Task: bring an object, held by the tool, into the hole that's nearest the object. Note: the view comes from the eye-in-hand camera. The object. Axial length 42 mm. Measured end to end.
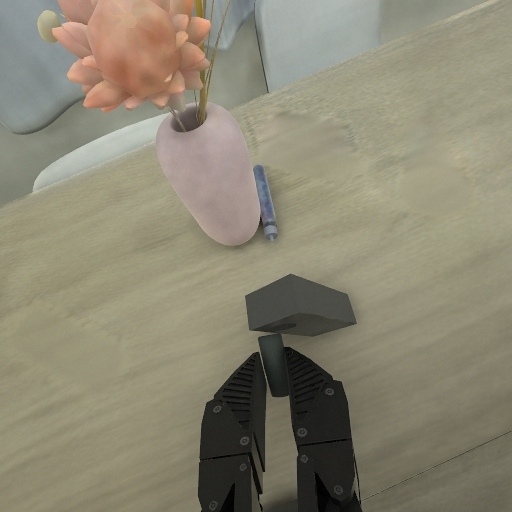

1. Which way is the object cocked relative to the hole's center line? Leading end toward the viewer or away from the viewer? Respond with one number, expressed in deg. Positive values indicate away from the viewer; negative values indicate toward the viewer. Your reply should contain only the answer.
-11.2
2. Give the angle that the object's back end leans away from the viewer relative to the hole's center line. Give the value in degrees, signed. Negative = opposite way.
11.2
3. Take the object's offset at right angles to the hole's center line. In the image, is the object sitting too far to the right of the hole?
No
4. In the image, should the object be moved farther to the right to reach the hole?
Yes
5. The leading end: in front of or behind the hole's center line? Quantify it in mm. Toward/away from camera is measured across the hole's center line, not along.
Unclear from this view: probably between 2.0 mm in front and 13.0 mm behind. I'd look again from closer, or from another side.
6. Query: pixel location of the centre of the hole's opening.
(283, 327)
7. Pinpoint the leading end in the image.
(269, 334)
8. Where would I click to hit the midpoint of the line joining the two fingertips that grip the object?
(274, 366)
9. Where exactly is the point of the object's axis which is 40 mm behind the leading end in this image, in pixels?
(279, 392)
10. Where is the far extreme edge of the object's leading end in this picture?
(269, 334)
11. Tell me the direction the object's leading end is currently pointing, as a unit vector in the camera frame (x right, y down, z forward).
[-0.17, -0.94, 0.30]
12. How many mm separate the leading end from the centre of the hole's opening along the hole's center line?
3.2 mm
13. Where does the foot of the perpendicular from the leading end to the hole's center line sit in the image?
(284, 331)
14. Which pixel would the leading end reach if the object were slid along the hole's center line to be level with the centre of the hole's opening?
(268, 330)
